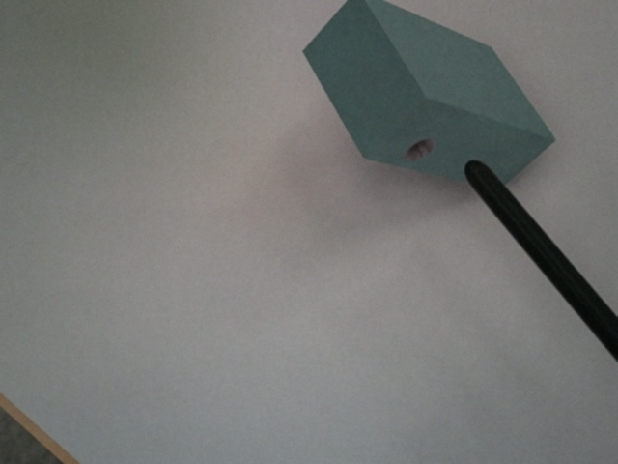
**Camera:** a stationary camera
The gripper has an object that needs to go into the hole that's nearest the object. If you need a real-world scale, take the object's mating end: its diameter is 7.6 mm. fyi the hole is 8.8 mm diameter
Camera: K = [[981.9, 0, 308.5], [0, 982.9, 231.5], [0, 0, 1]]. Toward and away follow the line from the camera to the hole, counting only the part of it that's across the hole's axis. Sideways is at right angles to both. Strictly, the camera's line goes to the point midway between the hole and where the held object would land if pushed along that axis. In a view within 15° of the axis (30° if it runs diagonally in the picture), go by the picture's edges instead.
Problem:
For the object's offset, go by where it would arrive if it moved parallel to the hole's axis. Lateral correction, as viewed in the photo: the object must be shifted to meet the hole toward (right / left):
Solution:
Left
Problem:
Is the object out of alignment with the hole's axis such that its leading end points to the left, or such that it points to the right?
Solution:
Left
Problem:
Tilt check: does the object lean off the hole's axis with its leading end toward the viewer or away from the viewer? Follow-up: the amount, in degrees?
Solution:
Away, 2°
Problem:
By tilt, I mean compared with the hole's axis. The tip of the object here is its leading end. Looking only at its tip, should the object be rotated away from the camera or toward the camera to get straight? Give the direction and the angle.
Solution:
Toward the camera, 2°
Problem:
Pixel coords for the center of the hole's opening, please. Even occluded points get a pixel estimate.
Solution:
[420, 149]
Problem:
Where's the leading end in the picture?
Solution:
[468, 162]
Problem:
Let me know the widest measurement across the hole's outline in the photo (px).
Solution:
30 px
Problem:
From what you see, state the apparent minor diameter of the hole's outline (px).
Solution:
15 px
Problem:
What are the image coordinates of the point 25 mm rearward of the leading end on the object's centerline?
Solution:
[520, 224]
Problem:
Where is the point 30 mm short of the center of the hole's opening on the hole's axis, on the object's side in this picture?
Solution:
[469, 230]
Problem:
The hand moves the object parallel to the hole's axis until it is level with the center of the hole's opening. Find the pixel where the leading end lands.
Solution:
[449, 133]
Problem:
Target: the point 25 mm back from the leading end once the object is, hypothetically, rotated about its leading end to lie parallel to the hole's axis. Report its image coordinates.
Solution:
[512, 231]
